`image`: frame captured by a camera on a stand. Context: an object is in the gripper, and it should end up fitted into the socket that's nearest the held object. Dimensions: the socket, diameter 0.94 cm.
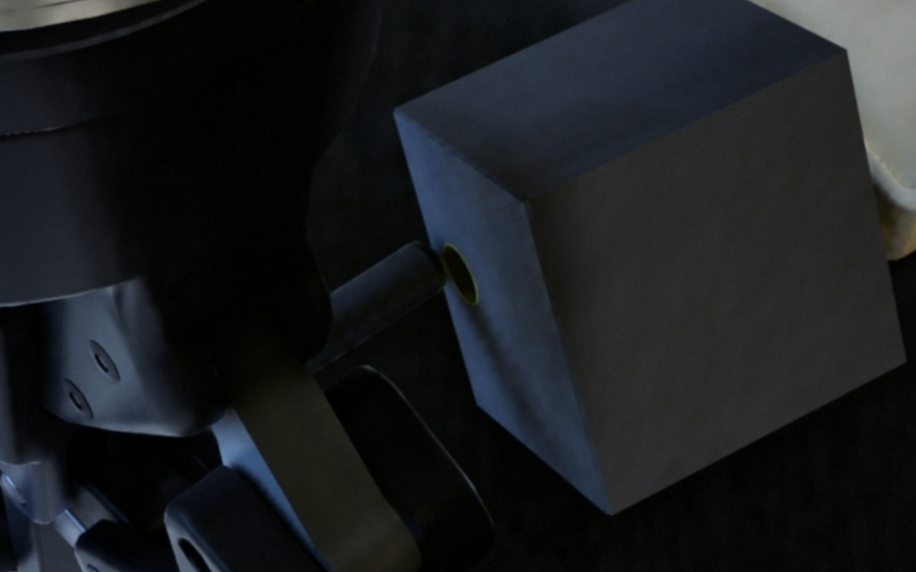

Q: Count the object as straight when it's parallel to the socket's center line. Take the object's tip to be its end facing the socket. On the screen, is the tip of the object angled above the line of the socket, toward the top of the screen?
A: Yes
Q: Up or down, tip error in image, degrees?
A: Up 6.5°
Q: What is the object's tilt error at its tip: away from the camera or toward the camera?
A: The tip is off by 10.4° away from the camera.
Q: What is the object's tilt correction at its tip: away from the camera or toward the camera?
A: The tip needs 10.4° toward the camera.
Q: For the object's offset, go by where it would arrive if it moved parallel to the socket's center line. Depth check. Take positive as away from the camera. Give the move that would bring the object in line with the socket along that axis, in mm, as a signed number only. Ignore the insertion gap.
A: -2.5
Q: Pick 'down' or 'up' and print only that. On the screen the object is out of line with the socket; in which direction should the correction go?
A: down
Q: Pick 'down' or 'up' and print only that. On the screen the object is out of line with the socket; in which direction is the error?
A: up
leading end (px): (439, 257)
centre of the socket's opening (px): (460, 274)
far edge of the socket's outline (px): (451, 278)
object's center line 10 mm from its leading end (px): (388, 290)
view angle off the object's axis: 62.8 degrees
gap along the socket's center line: 1.0 mm
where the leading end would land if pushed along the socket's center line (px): (445, 255)
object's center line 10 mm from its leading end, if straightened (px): (380, 285)
